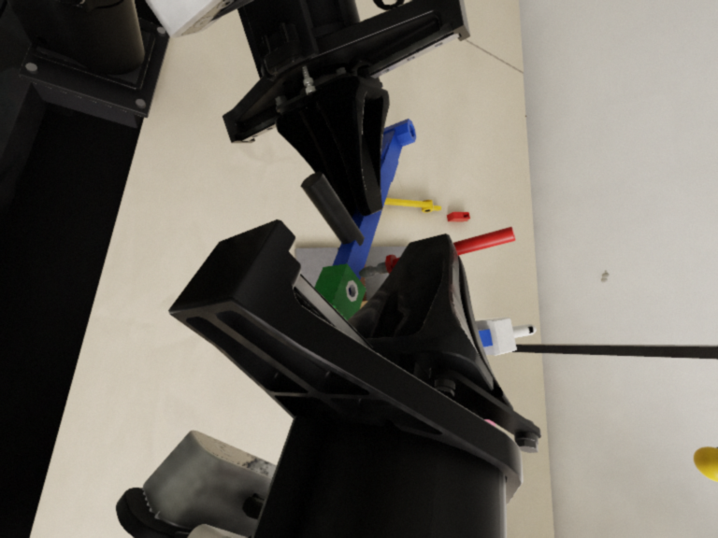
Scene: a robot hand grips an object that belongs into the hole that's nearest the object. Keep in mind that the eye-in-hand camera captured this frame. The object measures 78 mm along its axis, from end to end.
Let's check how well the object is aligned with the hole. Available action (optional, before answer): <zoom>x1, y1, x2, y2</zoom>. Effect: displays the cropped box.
<zoom>310, 210, 410, 310</zoom>
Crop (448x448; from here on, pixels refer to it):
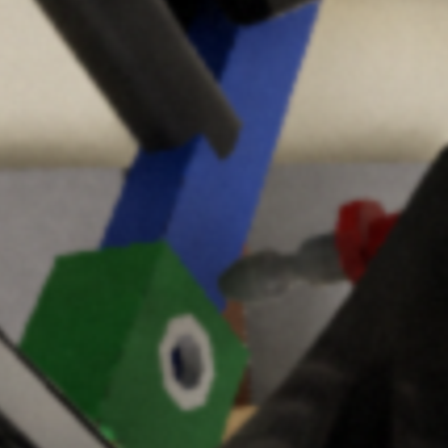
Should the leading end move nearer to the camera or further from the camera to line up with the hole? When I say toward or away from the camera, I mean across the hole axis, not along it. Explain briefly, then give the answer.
Leading end at (223, 287), hole at (186, 362)
Gap along the axis ≈ 3.2 mm
Pushed straight in, it lands at (200, 289)
Its miss has a component of 21.0 px further from the camera
Scale that way ≈ 4.48 px/mm
Offset = 21.0 / 4.48 = 4.7 mm
=> nearer
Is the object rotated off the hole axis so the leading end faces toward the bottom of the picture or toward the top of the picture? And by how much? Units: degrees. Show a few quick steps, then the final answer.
Leading end at (223, 287)
10 mm back along its center line: (294, 268)
If it were straight, that would be at (294, 278)
The difference has a component of 10.7 px toward the top of the picture
At about 8.47 px/mm, that's 10.7 / 8.47 = 1.3 mm
Its tail end leans asin(1.3 / 10) = 7° that way, so its leading end points toward the bottom of the picture
=> down, 7°
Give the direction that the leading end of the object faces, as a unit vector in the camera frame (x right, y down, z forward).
[-0.84, 0.23, 0.49]
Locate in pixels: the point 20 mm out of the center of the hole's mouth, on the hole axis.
(335, 349)
